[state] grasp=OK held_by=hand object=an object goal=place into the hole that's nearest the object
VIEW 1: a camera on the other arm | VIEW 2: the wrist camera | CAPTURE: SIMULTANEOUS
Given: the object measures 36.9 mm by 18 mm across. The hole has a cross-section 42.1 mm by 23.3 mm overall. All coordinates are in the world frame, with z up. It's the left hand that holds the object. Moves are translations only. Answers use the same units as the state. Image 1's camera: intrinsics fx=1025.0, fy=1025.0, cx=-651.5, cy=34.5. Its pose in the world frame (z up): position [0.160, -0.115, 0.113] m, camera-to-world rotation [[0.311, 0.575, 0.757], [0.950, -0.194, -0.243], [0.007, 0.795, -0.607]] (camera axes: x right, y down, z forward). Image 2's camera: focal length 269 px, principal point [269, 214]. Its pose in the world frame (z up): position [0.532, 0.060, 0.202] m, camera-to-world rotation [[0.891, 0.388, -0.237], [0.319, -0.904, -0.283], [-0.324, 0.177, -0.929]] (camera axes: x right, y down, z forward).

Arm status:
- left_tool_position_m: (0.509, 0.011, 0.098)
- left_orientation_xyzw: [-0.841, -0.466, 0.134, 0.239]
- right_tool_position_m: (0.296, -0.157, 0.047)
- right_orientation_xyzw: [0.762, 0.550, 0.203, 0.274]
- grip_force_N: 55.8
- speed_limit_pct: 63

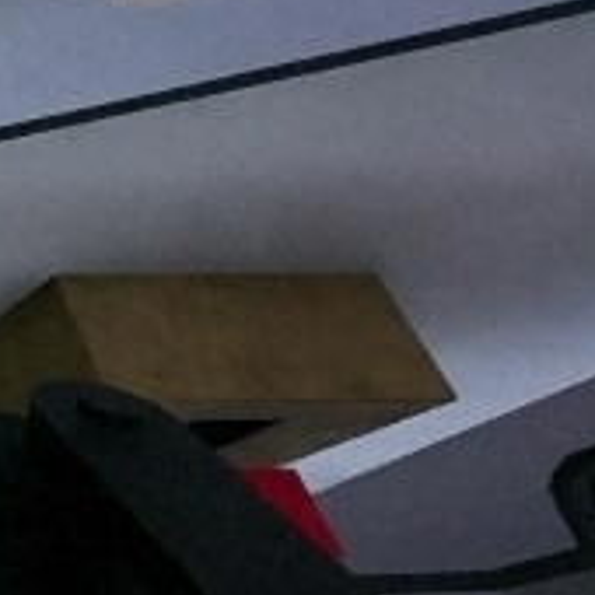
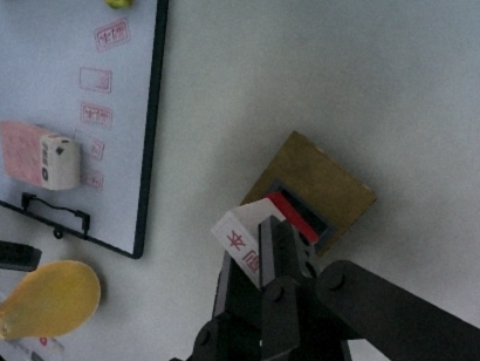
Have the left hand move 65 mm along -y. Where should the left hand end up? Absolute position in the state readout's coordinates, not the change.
(0.509, -0.054, 0.098)
